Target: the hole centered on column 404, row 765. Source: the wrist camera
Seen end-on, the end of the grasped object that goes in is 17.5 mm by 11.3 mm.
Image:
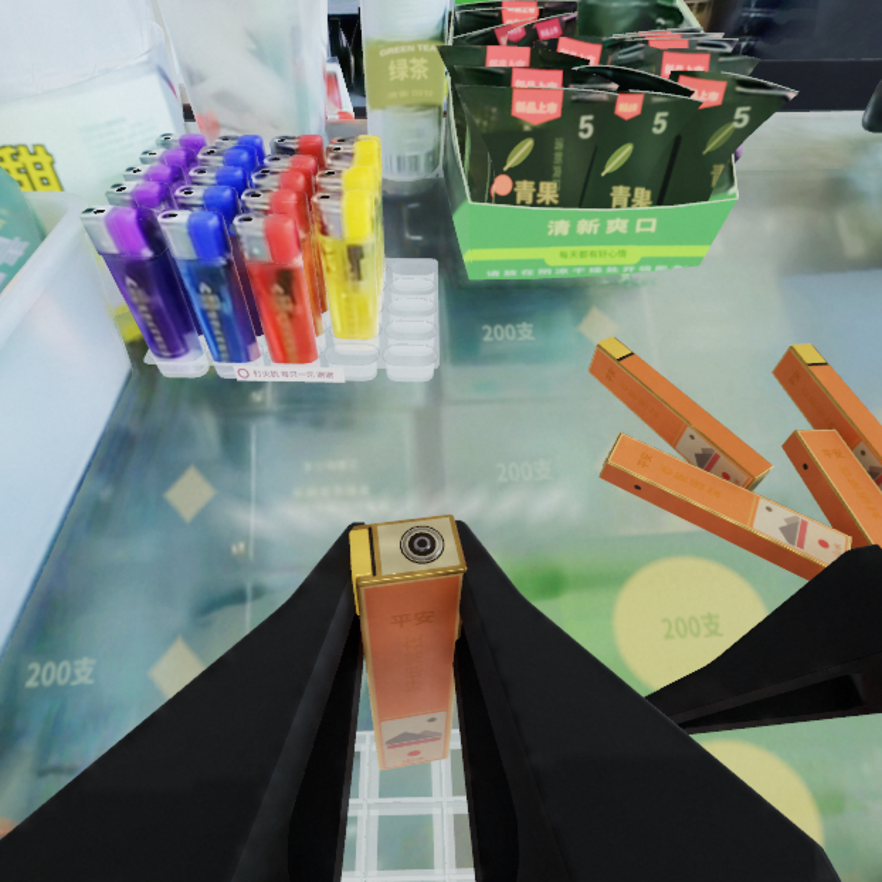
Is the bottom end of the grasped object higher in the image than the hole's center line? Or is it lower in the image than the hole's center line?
higher
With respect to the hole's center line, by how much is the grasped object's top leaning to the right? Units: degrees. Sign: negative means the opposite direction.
-0.5
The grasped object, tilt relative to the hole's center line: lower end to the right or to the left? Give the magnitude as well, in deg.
0.5 deg right
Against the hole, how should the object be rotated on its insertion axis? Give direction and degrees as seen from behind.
Clockwise 6.5°
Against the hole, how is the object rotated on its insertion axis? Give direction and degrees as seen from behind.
Anticlockwise 6.5°
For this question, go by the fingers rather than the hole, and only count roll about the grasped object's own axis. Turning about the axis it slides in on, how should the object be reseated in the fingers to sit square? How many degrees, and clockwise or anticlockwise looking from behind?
7.7 degrees clockwise
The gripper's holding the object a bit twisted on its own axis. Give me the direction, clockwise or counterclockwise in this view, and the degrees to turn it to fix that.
Clockwise, 7.7°
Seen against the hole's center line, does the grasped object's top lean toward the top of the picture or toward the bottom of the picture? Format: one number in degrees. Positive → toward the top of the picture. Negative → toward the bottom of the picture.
8.7
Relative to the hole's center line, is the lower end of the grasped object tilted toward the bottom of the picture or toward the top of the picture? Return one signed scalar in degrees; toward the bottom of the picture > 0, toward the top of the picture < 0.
8.7
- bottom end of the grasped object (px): (411, 739)
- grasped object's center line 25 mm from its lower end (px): (410, 696)
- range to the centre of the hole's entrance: 16.7 cm
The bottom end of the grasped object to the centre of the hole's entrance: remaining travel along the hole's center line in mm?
Hard to tell when looking along the axis: roughly 0 to 14 mm. A side view would help.
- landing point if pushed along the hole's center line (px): (411, 742)
